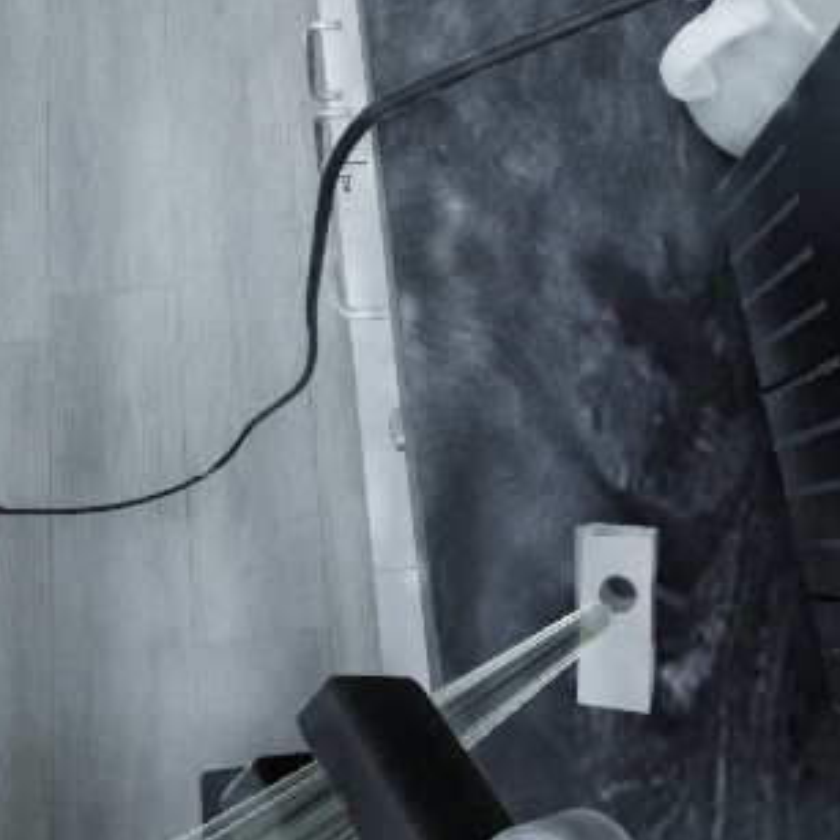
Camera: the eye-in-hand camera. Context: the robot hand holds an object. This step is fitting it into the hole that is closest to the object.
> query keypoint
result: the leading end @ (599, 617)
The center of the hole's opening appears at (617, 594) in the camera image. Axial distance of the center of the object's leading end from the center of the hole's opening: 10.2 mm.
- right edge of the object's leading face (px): (615, 618)
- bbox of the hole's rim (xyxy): [598, 575, 637, 613]
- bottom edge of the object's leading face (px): (599, 633)
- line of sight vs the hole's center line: 11.4°
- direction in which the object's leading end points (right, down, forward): [0.35, 0.16, 0.92]
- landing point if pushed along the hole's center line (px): (603, 610)
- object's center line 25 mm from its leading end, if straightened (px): (590, 634)
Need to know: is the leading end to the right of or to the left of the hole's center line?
left
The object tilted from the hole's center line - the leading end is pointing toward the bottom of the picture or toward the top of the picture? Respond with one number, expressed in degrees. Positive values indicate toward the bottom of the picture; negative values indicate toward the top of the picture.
4.0
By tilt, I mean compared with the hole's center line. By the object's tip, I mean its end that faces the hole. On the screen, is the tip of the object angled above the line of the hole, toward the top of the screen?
No
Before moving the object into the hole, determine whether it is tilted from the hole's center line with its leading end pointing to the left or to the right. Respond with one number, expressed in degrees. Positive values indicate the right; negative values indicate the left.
3.9
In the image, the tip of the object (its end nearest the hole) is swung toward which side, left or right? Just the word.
right
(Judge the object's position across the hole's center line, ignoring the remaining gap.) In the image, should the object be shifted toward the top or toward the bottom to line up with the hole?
Toward the top
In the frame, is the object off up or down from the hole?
down
